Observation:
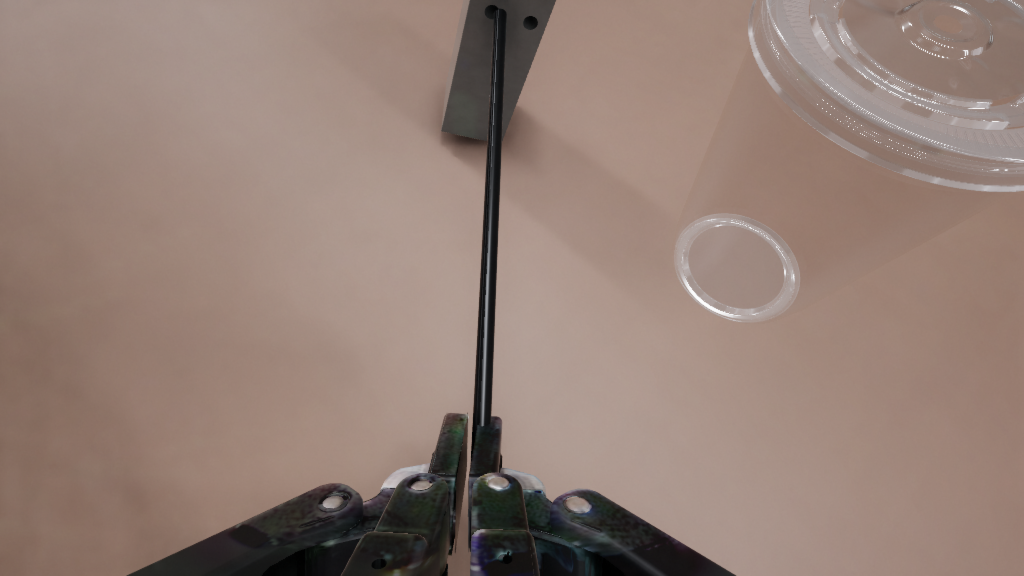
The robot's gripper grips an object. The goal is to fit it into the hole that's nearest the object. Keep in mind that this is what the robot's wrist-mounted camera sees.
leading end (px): [500, 14]
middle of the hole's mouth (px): [492, 12]
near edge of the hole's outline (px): [492, 4]
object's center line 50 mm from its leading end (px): [496, 102]
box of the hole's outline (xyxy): [484, 4, 499, 19]
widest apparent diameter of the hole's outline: 16 px
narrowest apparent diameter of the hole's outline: 14 px
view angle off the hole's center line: 34°
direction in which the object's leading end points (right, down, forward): [0.02, -0.93, 0.37]
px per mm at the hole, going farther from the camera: 2.1
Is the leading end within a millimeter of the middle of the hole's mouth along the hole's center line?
no
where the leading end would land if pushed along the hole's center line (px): [500, 5]
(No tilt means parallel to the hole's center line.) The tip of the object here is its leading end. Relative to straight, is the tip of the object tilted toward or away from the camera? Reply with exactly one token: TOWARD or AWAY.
TOWARD
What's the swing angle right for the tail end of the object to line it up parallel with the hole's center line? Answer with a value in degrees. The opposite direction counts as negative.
0
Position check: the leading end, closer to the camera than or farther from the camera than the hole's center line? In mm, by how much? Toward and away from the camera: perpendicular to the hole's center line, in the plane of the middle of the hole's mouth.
closer, 3.4 mm
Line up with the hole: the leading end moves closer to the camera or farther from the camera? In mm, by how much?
farther, 3.4 mm
